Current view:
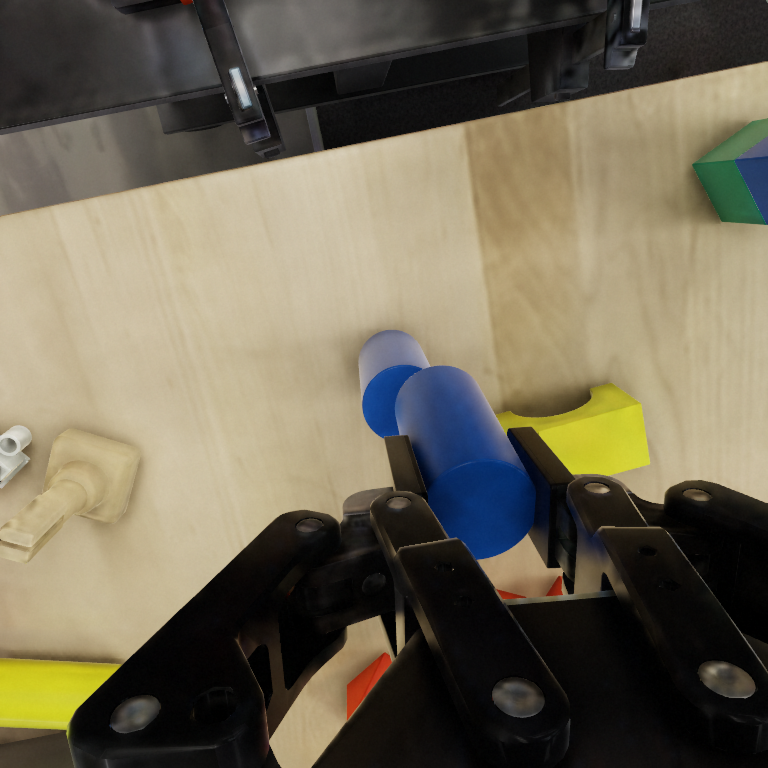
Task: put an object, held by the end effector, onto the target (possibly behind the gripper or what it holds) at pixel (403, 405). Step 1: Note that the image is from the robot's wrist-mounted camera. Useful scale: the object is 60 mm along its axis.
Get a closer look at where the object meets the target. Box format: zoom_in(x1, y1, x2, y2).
zoom_in(320, 250, 590, 520)
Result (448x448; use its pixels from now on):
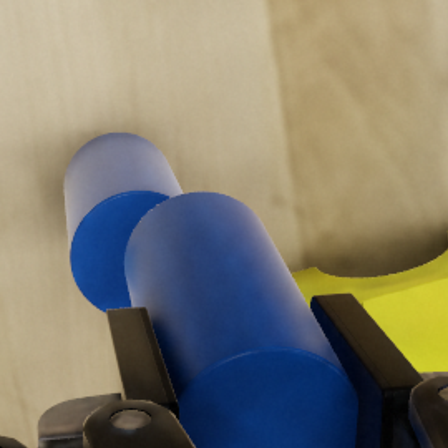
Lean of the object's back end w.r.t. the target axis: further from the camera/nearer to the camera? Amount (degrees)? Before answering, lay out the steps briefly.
If it were straight, the object would be seen about 21° from end-on
It's seen about 28° from end-on
Its back end leans 28 - 21 = 7° further from the camera, so its leading end points nearer to the camera
Answer: further, 7 deg
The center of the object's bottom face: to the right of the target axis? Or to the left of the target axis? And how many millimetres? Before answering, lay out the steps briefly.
Leading end at [197, 258], target at [138, 257]
Gap along the axis ≈ 14.7 mm
Pushed straight on, it lands at [187, 236]
Its miss has a component of 52.8 px to the right
Scale that way ≈ 4.69 px/mm
Offset = 52.8 / 4.69 = 11.3 mm
Answer: right, 11.3 mm
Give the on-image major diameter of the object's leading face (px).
148 px
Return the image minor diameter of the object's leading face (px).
130 px
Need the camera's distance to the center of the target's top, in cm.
21.7 cm
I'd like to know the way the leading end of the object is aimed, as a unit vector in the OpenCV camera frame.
[-0.08, -0.40, 0.91]
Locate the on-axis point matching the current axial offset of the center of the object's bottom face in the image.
[145, 281]
